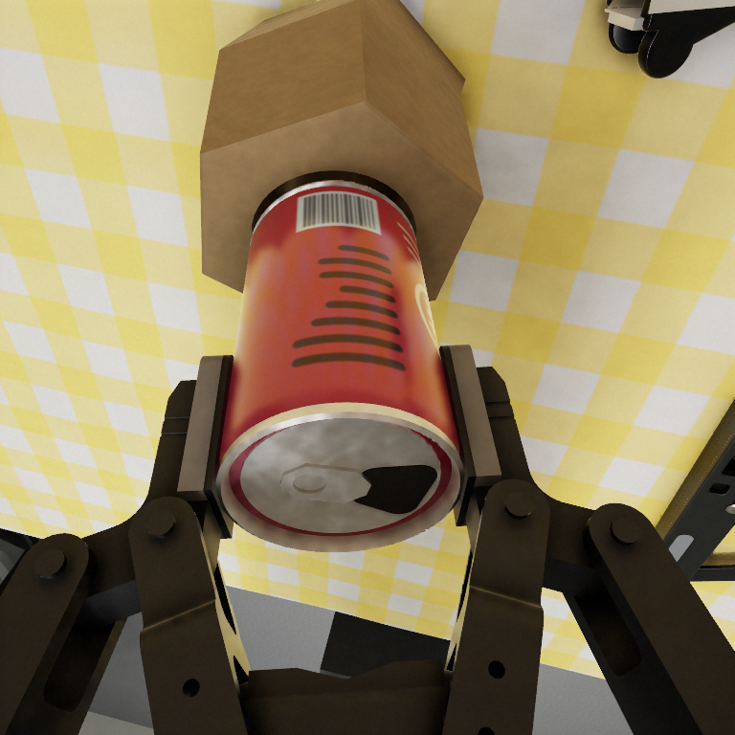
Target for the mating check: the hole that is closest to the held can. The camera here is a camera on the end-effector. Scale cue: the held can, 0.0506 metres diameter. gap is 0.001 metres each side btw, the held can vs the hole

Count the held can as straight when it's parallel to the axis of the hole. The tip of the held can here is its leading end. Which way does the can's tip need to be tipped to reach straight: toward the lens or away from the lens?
Toward the lens, by 11°.
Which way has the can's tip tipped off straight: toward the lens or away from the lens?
Away from the lens, by 11°.
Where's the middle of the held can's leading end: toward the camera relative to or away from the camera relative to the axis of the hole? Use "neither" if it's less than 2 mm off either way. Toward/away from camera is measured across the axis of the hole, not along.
Toward
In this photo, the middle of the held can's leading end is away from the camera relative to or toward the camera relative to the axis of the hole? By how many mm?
3.5 mm toward
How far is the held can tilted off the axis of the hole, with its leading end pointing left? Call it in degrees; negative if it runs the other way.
1
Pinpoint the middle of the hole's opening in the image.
(334, 239)
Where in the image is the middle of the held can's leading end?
(334, 254)
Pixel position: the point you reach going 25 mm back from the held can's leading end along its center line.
(335, 306)
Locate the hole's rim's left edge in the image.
(251, 239)
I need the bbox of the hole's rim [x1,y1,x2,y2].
[251, 170, 416, 293]
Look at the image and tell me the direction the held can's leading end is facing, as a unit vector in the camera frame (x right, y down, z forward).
[-0.06, -0.71, 0.70]
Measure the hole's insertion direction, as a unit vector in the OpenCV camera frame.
[-0.04, -0.83, 0.56]
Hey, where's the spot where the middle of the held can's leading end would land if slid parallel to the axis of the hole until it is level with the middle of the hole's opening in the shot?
(333, 231)
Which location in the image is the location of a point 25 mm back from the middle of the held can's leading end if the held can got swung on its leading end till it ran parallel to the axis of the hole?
(335, 318)
